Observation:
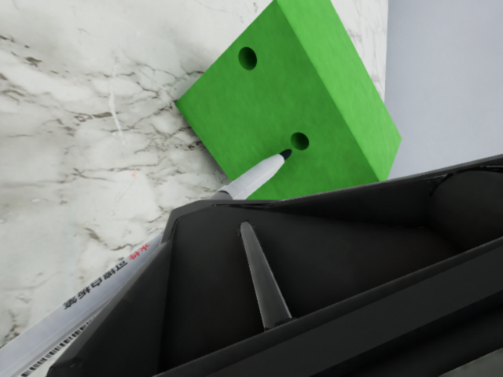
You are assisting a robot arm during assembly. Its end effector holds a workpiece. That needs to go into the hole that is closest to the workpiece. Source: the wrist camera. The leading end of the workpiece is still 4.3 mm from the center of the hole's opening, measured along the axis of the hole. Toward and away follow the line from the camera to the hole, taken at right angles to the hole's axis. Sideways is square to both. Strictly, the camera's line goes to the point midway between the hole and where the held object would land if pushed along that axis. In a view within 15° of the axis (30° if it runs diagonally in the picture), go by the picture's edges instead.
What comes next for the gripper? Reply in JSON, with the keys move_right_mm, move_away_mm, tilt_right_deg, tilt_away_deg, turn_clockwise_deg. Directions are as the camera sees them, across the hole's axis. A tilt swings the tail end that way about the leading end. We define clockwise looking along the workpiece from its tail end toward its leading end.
{"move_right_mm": 0.3, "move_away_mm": -4.0, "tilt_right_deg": 9, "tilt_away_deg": -9, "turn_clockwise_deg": 0}
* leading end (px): (291, 150)
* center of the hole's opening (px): (299, 141)
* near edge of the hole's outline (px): (305, 135)
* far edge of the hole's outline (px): (294, 147)
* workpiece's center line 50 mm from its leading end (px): (214, 209)
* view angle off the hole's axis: 37°
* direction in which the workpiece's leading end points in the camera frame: [0.68, -0.54, 0.50]
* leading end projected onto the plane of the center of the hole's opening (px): (294, 146)
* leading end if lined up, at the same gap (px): (296, 145)
